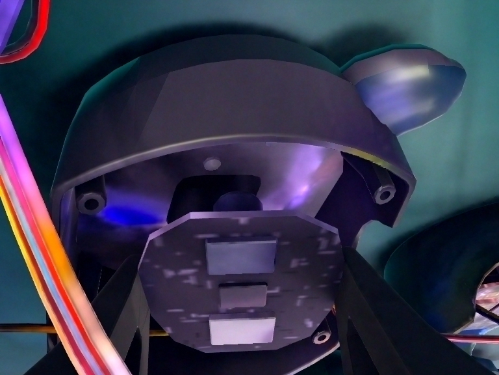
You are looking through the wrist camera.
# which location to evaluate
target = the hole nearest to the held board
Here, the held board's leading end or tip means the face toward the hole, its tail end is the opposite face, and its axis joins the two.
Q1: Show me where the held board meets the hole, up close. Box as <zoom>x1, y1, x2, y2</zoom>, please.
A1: <zoom>140, 110, 360, 330</zoom>
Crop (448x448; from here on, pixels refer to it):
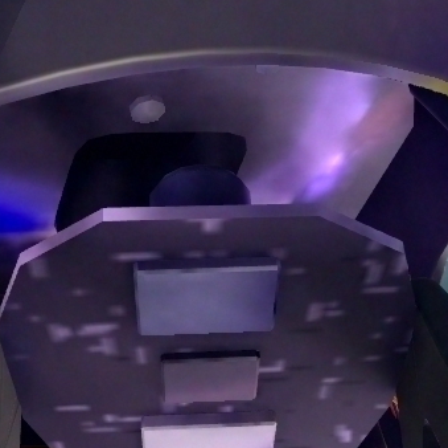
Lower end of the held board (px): x=199, y=189
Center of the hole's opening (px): x=149, y=187
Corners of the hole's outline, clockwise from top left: x=79, y=133, x=257, y=130, x=208, y=234, x=47, y=242
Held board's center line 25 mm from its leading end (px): x=209, y=384
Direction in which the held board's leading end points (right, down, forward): [-0.05, -0.81, 0.58]
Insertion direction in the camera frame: [-0.24, -0.79, 0.57]
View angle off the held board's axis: 56 deg
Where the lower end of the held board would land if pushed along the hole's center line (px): x=195, y=176
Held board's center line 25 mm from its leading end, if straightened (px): x=253, y=378
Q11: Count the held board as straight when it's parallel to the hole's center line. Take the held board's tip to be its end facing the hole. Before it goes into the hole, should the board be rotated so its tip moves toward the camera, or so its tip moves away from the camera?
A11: It should be rotated so its tip moves toward the camera.
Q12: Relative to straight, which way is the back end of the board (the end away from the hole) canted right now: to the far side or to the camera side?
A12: Camera side
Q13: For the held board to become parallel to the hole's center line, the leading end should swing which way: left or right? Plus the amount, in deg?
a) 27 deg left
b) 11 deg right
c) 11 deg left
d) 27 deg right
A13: c
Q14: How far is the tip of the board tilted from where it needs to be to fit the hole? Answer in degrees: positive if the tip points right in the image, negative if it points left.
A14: +11°
